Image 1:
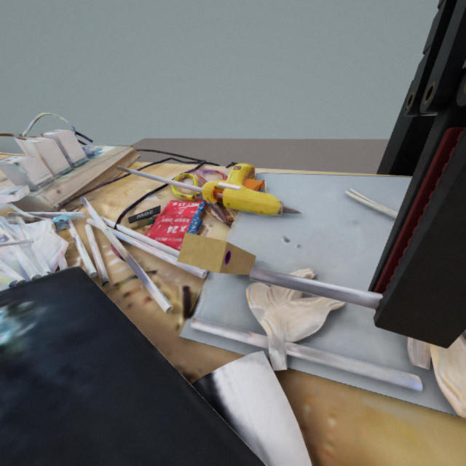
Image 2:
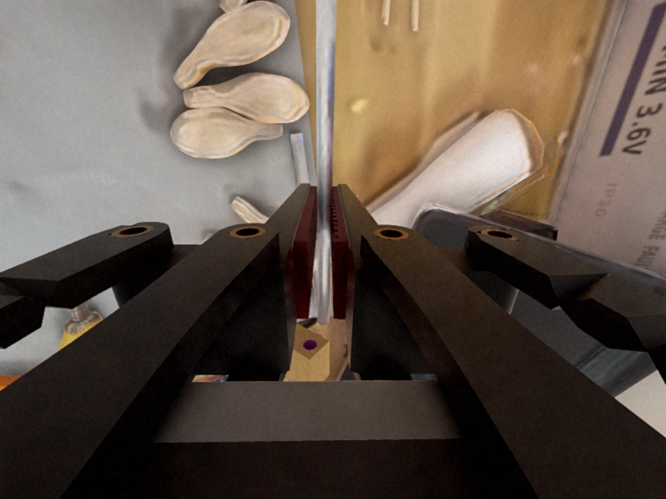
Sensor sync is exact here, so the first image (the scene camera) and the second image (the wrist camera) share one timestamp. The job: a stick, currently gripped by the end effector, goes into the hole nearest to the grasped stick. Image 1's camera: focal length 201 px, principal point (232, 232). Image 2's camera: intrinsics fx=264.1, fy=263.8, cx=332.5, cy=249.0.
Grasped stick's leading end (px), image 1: (251, 273)
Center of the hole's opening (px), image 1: (227, 257)
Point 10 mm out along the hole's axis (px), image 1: (243, 261)
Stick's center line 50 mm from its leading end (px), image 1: (357, 297)
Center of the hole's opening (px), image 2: (310, 344)
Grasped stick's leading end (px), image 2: (323, 321)
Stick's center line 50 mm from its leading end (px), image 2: (324, 244)
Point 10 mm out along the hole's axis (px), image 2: (309, 331)
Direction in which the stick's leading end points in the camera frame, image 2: [-0.02, 0.89, 0.46]
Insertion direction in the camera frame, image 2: [-0.01, 0.91, 0.41]
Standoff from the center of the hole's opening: 18 mm
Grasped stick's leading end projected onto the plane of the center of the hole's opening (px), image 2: (323, 344)
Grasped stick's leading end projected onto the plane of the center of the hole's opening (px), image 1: (221, 265)

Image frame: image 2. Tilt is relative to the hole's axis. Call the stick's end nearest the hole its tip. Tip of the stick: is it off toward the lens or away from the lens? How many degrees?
Away from the lens, 3.4°

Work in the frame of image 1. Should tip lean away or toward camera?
toward

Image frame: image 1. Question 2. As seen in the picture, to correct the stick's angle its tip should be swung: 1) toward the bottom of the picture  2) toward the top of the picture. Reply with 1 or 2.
2

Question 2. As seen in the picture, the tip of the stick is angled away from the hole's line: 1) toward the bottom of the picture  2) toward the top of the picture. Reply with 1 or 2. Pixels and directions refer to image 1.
1
